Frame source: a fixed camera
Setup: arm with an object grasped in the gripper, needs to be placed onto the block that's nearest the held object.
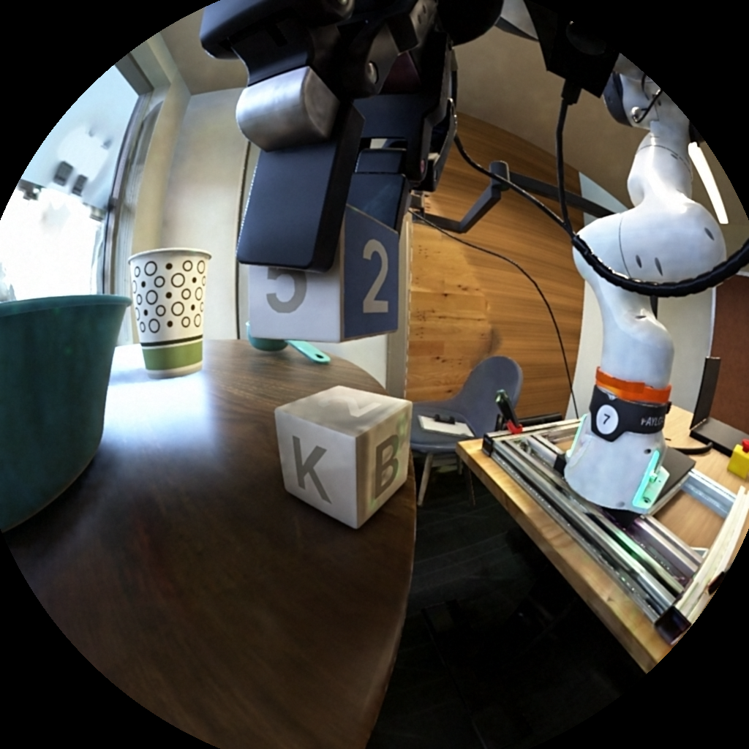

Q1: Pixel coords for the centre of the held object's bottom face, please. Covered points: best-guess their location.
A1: (326, 334)
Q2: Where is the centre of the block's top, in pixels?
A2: (345, 404)
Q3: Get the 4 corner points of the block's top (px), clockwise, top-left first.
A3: (272, 407), (338, 384), (414, 400), (356, 437)
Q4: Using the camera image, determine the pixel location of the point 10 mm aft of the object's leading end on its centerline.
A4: (326, 297)
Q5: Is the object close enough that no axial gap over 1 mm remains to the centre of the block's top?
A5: No
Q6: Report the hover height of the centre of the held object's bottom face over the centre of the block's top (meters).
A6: 0.0201
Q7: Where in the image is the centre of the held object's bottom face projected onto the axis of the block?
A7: (344, 334)
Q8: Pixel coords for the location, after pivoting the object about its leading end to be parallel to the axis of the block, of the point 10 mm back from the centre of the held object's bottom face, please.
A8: (326, 297)
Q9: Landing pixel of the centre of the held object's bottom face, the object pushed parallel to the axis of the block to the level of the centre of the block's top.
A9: (327, 405)
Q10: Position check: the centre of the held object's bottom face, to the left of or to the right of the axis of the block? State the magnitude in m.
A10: 0.0049 m left
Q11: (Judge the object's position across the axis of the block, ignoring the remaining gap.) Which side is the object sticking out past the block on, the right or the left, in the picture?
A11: left
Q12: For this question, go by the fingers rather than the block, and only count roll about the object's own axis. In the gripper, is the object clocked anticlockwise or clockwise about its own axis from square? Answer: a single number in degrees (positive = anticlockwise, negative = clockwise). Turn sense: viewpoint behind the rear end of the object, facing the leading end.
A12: -6.5
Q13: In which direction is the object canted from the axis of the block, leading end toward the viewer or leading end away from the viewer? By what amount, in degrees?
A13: 0.4° toward
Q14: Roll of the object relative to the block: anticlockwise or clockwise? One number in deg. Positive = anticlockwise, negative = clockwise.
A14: 5.2
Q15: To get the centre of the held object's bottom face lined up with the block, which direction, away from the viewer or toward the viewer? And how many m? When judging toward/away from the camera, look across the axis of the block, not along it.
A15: 0.0007 m away
